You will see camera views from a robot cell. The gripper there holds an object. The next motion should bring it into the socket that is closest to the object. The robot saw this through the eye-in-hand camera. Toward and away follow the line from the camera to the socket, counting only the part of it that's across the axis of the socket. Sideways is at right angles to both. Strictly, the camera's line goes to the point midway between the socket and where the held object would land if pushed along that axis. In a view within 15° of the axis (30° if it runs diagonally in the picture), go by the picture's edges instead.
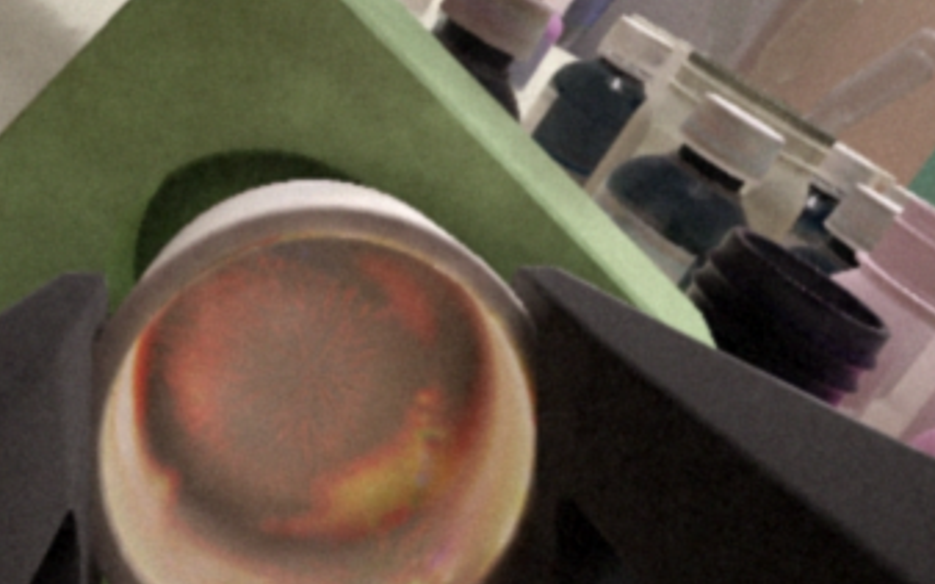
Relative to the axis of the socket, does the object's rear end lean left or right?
Right
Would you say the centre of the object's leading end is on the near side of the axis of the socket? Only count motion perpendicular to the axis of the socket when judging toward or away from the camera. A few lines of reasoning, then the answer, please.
Leading end at (309, 365), socket at (263, 316)
Gap along the axis ≈ 17.3 mm
Pushed straight in, it lands at (345, 283)
Its miss has a component of 68.2 px to the near side
Scale that way ≈ 10.47 px/mm
Offset = 68.2 / 10.47 = 6.5 mm
Answer: Yes
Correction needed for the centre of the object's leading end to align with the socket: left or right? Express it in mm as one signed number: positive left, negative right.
5.2
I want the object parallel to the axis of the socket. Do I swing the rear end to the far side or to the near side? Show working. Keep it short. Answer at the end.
Leading end at (309, 365)
10 mm back along its center line: (316, 415)
If it were straight, that would be at (281, 430)
The difference has a component of 27.4 px to the near side
At about 14.24 px/mm, that's 27.4 / 14.24 = 1.9 mm
Its rear end leans asin(1.9 / 10) = 11° that way, so its leading end points to the far side
Answer: Far side
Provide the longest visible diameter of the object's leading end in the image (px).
380 px
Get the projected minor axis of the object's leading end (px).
368 px
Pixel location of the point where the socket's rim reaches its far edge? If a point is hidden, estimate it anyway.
(192, 454)
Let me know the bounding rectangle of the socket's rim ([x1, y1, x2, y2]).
[99, 148, 435, 477]
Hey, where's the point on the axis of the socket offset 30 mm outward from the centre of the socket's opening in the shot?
(157, 493)
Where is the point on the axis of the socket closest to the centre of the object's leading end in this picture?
(211, 403)
